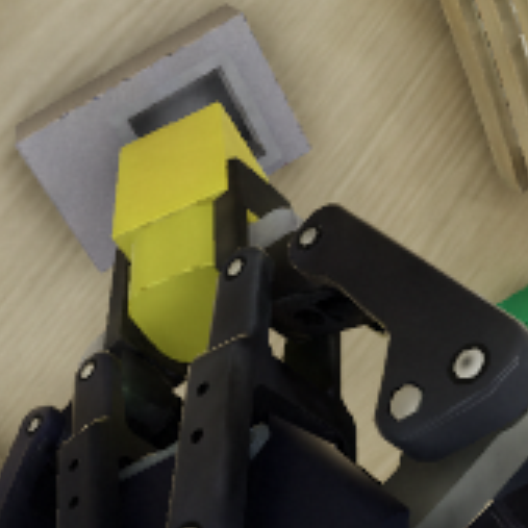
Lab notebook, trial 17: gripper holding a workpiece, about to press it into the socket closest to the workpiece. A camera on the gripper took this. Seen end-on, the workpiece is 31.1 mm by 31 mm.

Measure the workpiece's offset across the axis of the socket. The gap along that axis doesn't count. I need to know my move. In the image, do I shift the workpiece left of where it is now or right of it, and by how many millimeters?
Right of it, 4.8 mm
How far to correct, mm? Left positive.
-4.8 mm
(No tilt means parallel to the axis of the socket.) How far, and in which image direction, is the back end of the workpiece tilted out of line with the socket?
11° to the left
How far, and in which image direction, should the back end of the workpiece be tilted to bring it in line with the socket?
11° to the right
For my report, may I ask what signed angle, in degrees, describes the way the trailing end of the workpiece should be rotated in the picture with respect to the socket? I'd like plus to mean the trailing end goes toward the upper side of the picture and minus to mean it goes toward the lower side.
+16°
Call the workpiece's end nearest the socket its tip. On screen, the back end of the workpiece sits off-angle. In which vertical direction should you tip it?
Up
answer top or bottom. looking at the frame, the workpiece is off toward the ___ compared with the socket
bottom
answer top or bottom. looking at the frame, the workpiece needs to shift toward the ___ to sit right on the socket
top
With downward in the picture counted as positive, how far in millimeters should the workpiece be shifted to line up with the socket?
-2.1 mm
